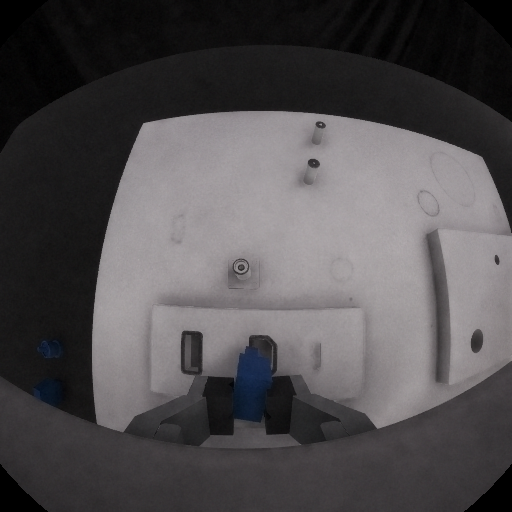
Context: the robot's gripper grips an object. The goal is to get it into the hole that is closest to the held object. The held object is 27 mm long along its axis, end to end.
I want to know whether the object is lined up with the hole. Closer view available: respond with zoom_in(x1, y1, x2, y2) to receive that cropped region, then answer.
zoom_in(210, 310, 320, 420)
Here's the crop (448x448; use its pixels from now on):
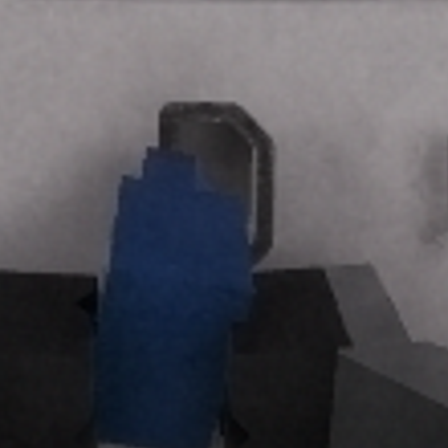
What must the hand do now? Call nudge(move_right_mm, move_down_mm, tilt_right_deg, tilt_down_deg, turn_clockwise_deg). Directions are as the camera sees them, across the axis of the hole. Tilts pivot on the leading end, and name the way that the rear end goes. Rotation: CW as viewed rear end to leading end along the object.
nudge(5.3, -1.1, 1, -20, 0)
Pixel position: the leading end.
(169, 219)
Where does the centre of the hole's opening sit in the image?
(215, 195)
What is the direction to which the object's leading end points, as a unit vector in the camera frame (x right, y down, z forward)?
[0.04, -0.07, 1.00]
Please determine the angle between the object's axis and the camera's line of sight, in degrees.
31°
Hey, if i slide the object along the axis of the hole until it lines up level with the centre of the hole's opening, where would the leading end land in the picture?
(172, 203)
